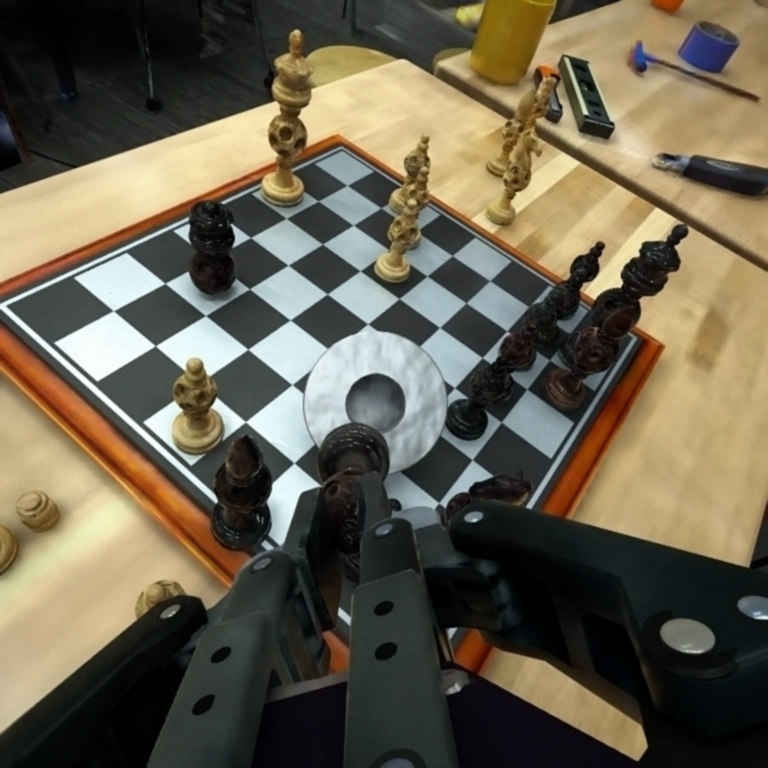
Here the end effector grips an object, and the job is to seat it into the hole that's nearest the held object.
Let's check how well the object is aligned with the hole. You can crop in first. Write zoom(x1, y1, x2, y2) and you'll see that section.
zoom(240, 350, 500, 610)
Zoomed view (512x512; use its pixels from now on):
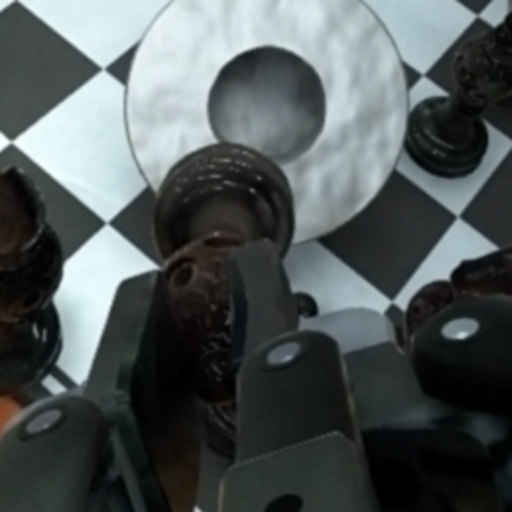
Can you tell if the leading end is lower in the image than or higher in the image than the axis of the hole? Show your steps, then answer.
Leading end at (224, 209), hole at (267, 106)
Gap along the axis ≈ 57.3 mm
Pushed straight in, it lands at (229, 171)
Its miss has a component of 64.9 px toward the bottom of the picture
Scale that way ≈ 3.87 px/mm
Offset = 64.9 / 3.87 = 16.8 mm
Answer: Lower
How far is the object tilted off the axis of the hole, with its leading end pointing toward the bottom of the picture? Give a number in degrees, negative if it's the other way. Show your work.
Leading end at (224, 209)
50 mm back along its center line: (223, 323)
If it were straight, that would be at (218, 266)
The difference has a component of 58.8 px toward the bottom of the picture
At about 6.45 px/mm, that's 58.8 / 6.45 = 9.1 mm
Its rear end leans asin(9.1 / 50) = 10° that way, so its leading end points toward the top of the picture
Answer: -10
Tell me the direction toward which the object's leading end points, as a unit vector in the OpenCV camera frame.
[-0.05, -0.21, 0.98]
